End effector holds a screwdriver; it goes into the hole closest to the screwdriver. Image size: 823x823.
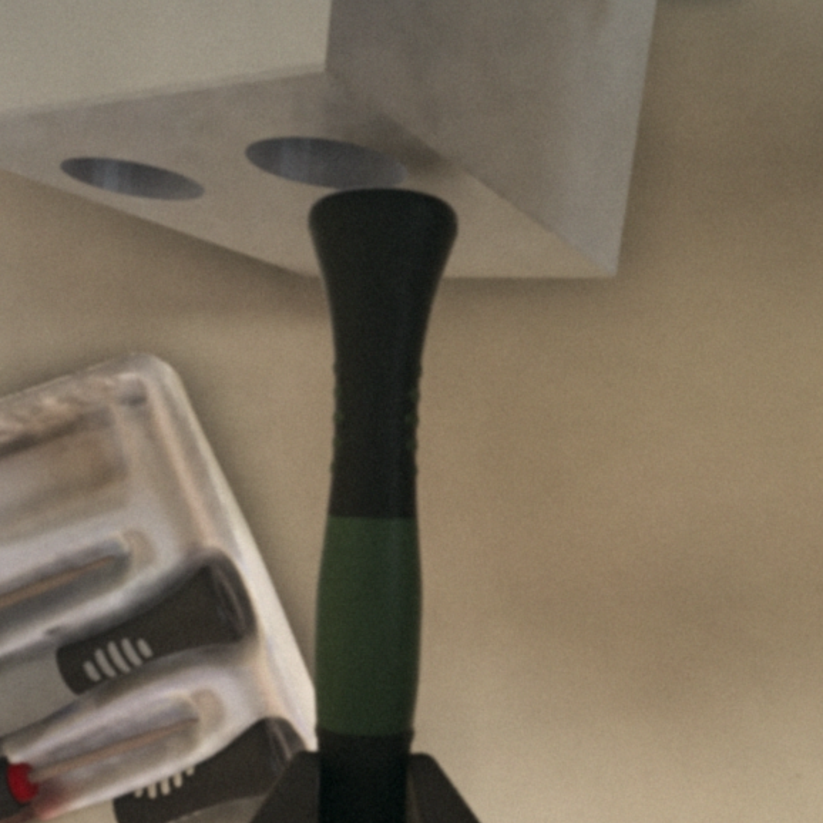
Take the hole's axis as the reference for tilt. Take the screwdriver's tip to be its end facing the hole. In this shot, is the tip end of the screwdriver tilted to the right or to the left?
It's tilted to the left.
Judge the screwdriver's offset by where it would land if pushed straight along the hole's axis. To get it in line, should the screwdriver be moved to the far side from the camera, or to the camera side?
To the far side from the camera, 1.0 mm.
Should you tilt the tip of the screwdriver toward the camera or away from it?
toward
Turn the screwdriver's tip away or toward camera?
toward
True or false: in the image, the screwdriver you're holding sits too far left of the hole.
False
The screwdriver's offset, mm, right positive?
7.1 mm
